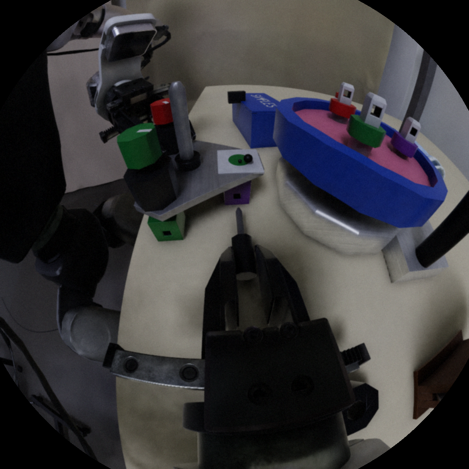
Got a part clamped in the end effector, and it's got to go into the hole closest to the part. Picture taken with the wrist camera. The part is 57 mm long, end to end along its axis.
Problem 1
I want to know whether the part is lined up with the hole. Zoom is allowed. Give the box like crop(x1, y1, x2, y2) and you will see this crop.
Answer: crop(170, 160, 270, 260)
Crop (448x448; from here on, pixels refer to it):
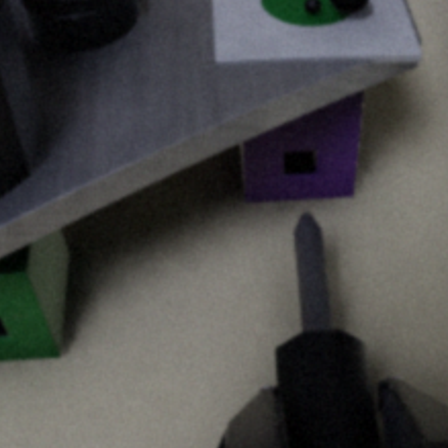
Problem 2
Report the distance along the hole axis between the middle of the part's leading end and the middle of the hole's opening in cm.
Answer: 1.53 cm
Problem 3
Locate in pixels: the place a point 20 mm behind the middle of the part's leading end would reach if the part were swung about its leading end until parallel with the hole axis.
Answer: (318, 306)
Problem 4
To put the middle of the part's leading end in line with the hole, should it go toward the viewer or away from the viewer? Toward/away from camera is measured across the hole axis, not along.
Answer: Away
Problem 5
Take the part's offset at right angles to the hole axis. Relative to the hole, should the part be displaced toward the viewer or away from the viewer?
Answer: Away from the viewer
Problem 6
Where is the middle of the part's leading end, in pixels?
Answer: (306, 215)
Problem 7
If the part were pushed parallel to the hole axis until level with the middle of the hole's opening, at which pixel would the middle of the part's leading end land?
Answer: (298, 155)
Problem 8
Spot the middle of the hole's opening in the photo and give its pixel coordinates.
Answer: (300, 164)
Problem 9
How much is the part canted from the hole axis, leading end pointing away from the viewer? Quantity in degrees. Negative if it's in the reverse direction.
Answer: 1
